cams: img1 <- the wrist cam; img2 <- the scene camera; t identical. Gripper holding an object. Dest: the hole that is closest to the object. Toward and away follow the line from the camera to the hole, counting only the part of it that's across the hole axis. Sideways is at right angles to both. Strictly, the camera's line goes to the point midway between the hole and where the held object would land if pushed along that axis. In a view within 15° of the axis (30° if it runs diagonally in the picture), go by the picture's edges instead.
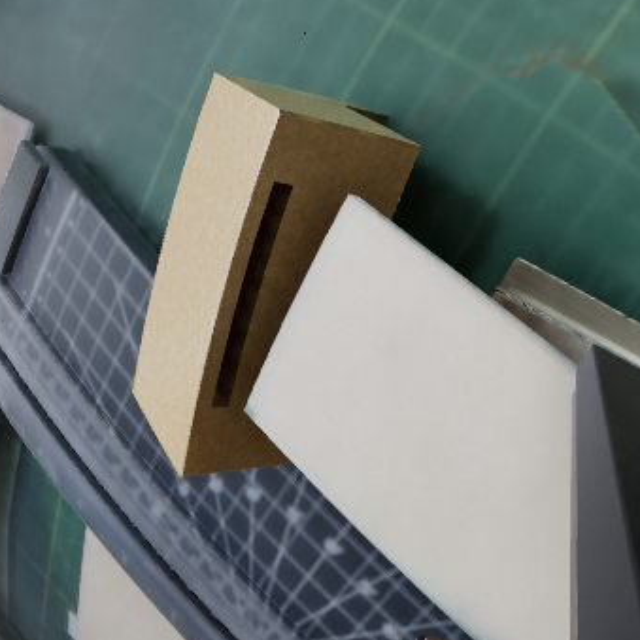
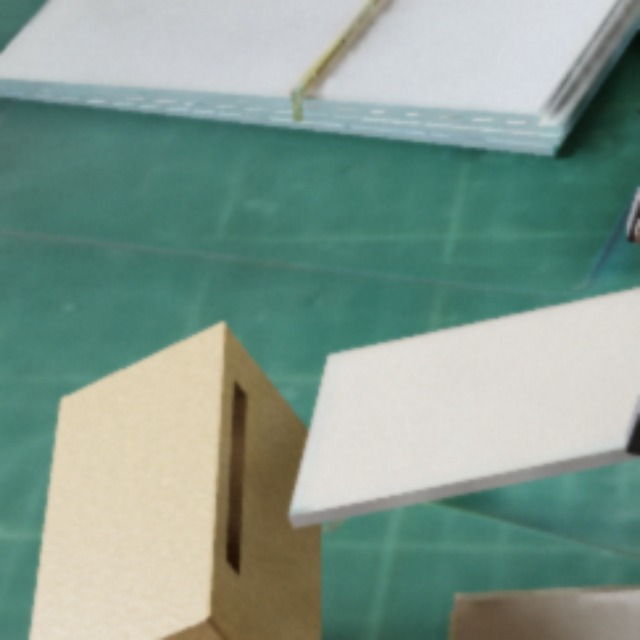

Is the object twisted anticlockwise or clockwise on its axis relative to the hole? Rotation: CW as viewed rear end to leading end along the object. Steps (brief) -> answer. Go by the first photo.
Across its leading end, its midline runs from (248, 409) to (349, 191)
Matched to the hole, that would run from (256, 408) to (340, 190)
So it's rolled about 6° clockwise
Answer: clockwise
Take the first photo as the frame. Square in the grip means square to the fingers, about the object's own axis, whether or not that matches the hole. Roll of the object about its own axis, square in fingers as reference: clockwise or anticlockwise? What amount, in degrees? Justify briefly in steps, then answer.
Across its leading end, its midline runs from (248, 409) to (349, 191)
Square in the fingers, that would run from (254, 409) to (343, 190)
So it's rolled about 4° clockwise
Answer: 4° clockwise
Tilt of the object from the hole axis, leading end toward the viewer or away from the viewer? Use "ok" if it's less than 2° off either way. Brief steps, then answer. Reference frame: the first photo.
Leading end at (293, 305)
50 mm back along its center line: (506, 497)
If it were straight, that would be at (475, 484)
The difference has a component of 37.8 px away from the viewer
At about 3.75 px/mm, that's 37.8 / 3.75 = 10.1 mm
Its rear end leans asin(10.1 / 50) = 12° that way, so its leading end points toward the viewer
Answer: toward
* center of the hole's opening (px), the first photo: (246, 300)
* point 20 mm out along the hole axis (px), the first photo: (295, 355)
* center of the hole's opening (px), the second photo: (236, 473)
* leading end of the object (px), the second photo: (307, 439)
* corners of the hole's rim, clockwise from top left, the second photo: (233, 378), (247, 395), (239, 576), (225, 559)
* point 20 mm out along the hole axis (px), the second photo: (348, 423)
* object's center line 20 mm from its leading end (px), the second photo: (431, 412)
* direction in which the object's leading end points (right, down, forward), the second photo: [-0.86, 0.22, 0.46]
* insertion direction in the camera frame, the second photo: [-0.78, 0.41, 0.47]
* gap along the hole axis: 11.2 mm
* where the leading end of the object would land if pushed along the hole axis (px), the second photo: (246, 466)
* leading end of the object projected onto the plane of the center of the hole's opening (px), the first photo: (266, 278)
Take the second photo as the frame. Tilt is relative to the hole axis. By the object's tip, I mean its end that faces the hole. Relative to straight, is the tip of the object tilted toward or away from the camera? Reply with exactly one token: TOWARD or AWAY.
TOWARD
